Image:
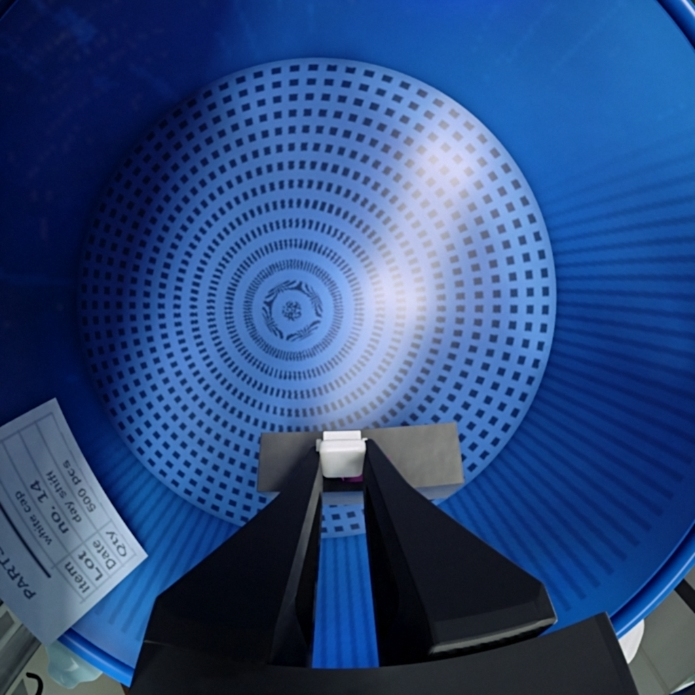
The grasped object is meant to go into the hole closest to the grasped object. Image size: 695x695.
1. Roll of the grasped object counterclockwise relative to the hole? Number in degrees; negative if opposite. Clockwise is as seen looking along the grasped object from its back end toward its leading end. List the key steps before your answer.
Across its leading end, its midline runs from (323, 469) to (360, 468)
Matched to the hole, that would run from (323, 469) to (360, 469)
So it's rolled about 2° counterclockwise
So: 2
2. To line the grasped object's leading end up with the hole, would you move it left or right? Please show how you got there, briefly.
Leading end at (342, 469), hole at (362, 470)
Gap along the axis ≈ 4.9 mm
Pushed straight in, it lands at (343, 472)
Its miss has a component of 18.9 px left
Scale that way ≈ 2.73 px/mm
Offset = 18.9 / 2.73 = 6.9 mm
So: right
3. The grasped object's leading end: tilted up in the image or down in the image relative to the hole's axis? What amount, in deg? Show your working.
Leading end at (342, 469)
20 mm back along its center line: (342, 445)
If it were straight, that would be at (334, 454)
The difference has a component of 8.8 px up in the image
At about 3.15 px/mm, that's 8.8 / 3.15 = 2.8 mm
Its back end leans asin(2.8 / 20) = 8° that way, so its leading end points down in the image
So: 8° down
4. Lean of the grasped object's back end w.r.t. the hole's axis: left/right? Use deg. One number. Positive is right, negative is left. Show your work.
Leading end at (342, 469)
20 mm back along its center line: (342, 445)
If it were straight, that would be at (334, 454)
The difference has a component of 7.9 px right
At about 3.3 px/mm, that's 7.9 / 3.3 = 2.4 mm
Its back end leans asin(2.4 / 20) = 7° that way, so its leading end points left
So: 7
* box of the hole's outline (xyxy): [339, 459, 385, 481]
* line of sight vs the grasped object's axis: 21°
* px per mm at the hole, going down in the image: 2.6
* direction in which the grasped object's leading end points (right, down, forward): [-0.02, 0.66, 0.75]
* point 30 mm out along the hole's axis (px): (355, 448)
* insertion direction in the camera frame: [0.10, 0.55, 0.83]
